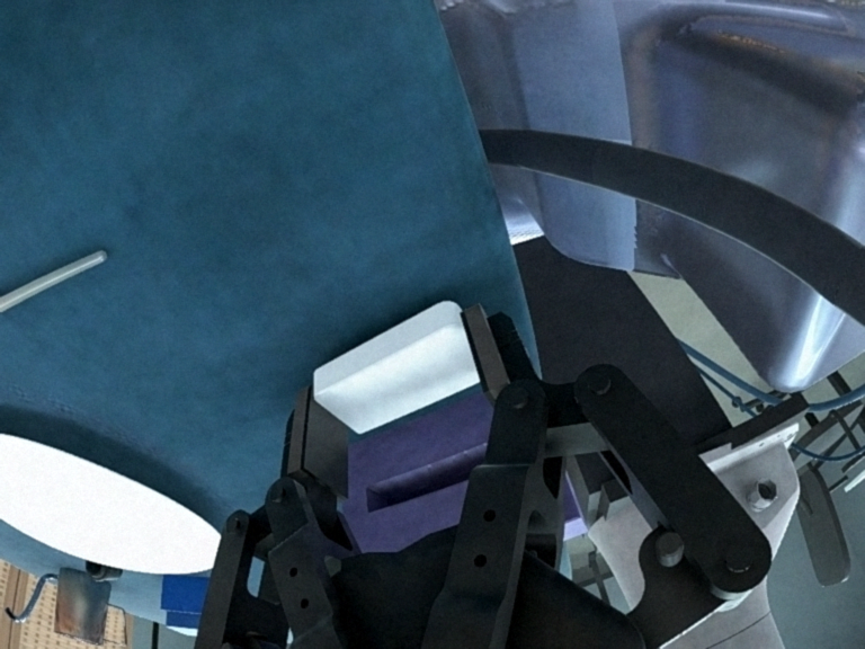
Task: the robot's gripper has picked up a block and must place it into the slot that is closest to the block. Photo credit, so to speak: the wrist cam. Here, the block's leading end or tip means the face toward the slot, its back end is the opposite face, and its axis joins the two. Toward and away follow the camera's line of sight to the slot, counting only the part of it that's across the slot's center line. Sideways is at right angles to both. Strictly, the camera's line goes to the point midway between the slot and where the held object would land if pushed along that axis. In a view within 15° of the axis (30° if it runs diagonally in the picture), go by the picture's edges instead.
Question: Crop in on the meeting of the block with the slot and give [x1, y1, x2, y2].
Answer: [330, 240, 600, 510]
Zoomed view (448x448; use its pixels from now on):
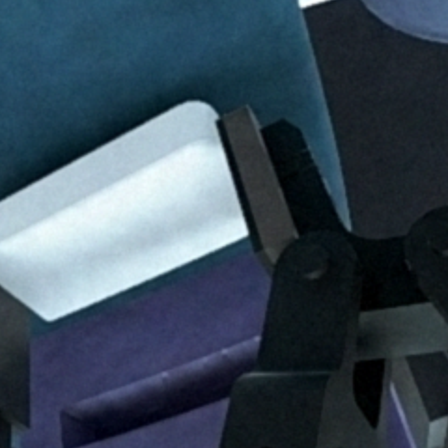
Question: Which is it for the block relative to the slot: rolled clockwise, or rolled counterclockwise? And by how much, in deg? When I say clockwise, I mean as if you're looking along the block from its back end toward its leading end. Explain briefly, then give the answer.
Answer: Across its leading end, its midline runs from x=46, y=302 to x=268, y=203
Matched to the slot, that would run from x=46, y=301 to x=268, y=204
So it's rolled about 1° counterclockwise
Final answer: counterclockwise, 1°
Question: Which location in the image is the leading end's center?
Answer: x=152, y=255
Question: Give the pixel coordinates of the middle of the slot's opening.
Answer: x=159, y=397
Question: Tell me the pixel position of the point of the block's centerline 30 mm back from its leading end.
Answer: x=81, y=180
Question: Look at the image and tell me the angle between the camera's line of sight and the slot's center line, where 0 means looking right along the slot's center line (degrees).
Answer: 34°
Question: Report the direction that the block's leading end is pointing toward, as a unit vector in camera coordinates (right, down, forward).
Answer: [0.43, 0.59, 0.68]
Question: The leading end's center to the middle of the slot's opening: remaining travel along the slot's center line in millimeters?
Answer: 31.2 mm
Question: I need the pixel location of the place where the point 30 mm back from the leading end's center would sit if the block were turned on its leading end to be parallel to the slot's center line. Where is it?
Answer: x=83, y=177
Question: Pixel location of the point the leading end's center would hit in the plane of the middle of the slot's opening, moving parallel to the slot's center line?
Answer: x=206, y=316
